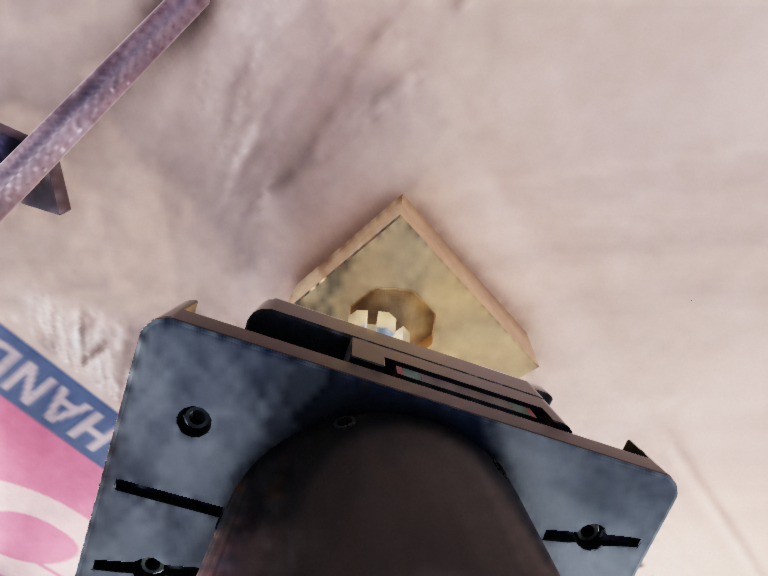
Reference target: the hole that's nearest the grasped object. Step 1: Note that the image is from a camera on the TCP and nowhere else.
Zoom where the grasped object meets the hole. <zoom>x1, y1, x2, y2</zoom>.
<zoom>250, 230, 450, 430</zoom>
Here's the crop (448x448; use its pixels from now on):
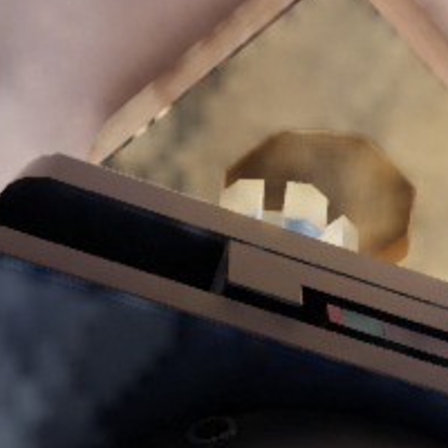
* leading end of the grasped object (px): (272, 250)
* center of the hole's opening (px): (315, 215)
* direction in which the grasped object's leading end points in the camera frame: [0.07, -0.48, 0.88]
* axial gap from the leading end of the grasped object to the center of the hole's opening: 2.0 mm
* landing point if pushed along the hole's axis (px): (273, 244)

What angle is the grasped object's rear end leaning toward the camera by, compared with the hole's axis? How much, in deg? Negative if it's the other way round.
0

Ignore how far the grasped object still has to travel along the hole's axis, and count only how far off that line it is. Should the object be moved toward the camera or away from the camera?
toward the camera
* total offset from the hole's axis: 10.3 mm
